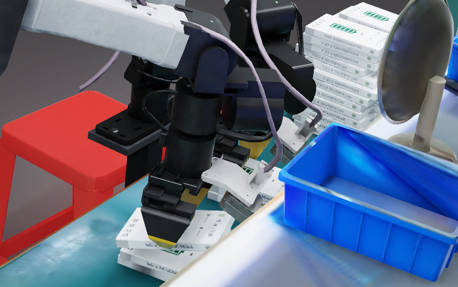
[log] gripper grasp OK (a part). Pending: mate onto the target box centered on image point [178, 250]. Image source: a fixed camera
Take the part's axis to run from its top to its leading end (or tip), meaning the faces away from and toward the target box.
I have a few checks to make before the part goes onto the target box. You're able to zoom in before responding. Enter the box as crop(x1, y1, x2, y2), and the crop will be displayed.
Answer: crop(70, 77, 280, 287)
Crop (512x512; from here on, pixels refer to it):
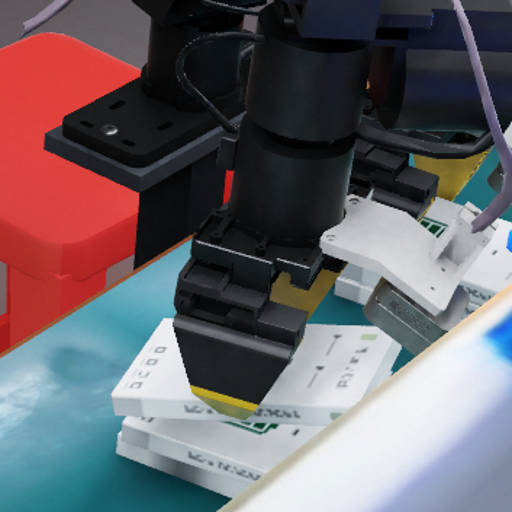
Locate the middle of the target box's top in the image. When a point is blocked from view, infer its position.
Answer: [265, 422]
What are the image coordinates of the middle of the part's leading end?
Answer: [259, 382]
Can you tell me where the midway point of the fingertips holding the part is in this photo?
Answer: [259, 374]
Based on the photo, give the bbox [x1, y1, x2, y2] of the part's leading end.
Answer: [114, 339, 402, 428]
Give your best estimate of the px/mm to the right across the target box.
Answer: 1.9
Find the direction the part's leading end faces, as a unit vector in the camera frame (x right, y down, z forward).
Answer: [0.11, 0.90, 0.43]
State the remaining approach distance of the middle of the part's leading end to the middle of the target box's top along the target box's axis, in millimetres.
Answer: 45 mm
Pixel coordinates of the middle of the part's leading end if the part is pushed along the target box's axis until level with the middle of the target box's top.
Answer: [252, 452]
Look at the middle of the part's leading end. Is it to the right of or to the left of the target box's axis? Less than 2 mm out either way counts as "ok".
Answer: left
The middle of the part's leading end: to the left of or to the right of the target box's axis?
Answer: left
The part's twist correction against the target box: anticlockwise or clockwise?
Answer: The twist correction is clockwise.
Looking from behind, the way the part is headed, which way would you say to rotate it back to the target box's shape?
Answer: Clockwise.
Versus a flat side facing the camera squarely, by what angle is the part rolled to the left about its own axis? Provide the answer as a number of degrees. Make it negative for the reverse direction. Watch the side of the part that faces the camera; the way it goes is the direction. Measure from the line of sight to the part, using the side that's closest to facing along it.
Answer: 23
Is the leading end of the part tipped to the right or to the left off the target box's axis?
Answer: right
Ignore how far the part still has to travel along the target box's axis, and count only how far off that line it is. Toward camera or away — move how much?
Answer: 29 mm away from the camera.
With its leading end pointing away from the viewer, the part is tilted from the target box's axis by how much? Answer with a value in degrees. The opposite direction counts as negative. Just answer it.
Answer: -4
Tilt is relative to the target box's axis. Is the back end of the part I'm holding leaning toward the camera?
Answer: No.
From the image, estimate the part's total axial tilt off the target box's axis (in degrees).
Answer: 14
